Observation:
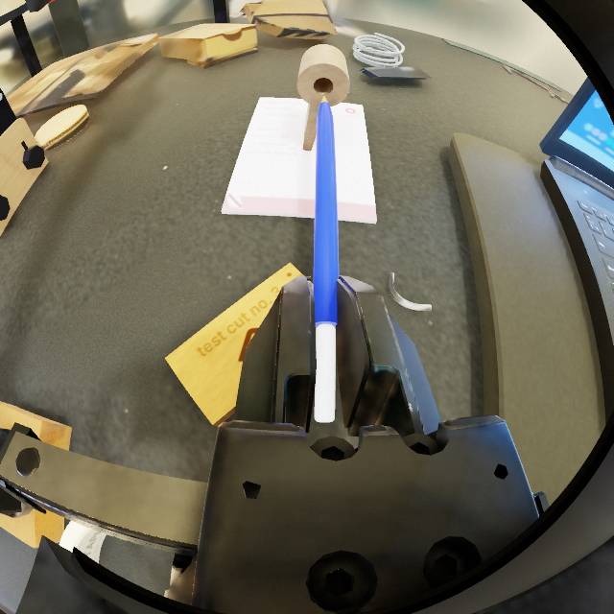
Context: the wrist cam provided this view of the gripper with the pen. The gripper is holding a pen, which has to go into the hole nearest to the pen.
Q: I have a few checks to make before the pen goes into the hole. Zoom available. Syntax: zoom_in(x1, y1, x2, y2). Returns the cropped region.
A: zoom_in(280, 50, 380, 150)
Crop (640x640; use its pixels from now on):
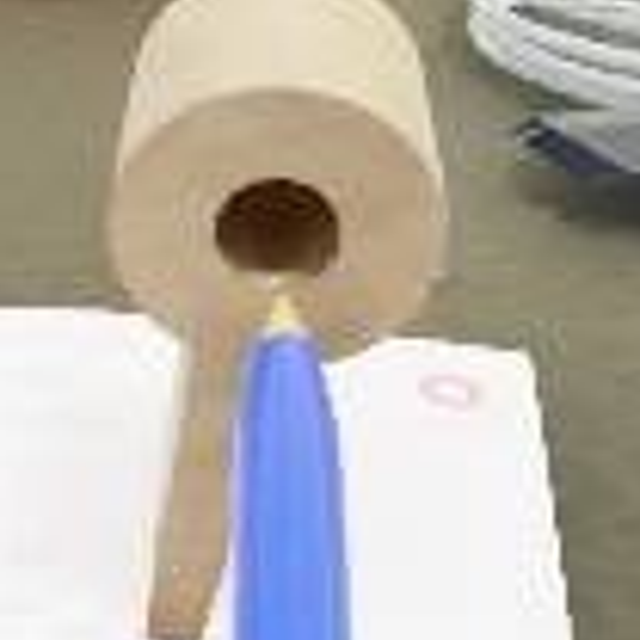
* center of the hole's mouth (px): (277, 233)
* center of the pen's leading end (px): (282, 299)
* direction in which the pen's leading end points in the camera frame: [0.03, -0.94, 0.34]
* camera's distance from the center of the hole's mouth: 18.6 cm
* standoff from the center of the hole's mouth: 0 mm
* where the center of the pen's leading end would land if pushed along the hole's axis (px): (282, 298)
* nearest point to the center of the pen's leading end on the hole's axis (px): (277, 234)

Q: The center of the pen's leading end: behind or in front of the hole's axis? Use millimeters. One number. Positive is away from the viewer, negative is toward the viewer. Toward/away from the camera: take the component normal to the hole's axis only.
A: 7

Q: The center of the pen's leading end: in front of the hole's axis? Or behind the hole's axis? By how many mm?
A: behind, 7 mm

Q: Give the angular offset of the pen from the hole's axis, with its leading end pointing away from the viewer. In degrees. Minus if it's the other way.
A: -6

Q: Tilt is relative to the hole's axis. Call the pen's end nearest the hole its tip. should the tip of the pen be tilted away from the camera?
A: yes
